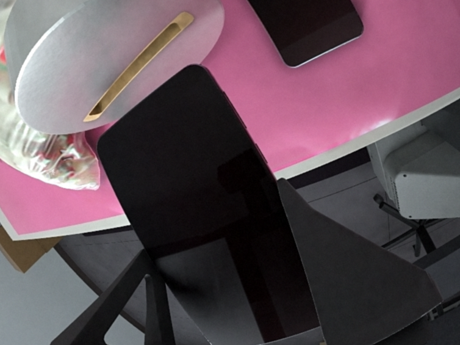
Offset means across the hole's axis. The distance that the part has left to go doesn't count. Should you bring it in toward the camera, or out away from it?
Out away from it
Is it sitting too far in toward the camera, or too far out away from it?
Too far in toward the camera
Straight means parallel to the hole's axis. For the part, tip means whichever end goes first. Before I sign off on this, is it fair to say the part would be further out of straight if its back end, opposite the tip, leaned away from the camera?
No
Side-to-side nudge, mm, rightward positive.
1.5 mm
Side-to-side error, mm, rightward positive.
-1.5 mm
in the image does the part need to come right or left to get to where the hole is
right
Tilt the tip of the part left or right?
Left
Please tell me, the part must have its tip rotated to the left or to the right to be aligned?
To the left.
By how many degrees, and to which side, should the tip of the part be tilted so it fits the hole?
3° to the left
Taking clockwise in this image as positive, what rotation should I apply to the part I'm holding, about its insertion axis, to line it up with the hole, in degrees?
-11°
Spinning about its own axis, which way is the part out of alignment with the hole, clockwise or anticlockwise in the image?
It's out clockwise.
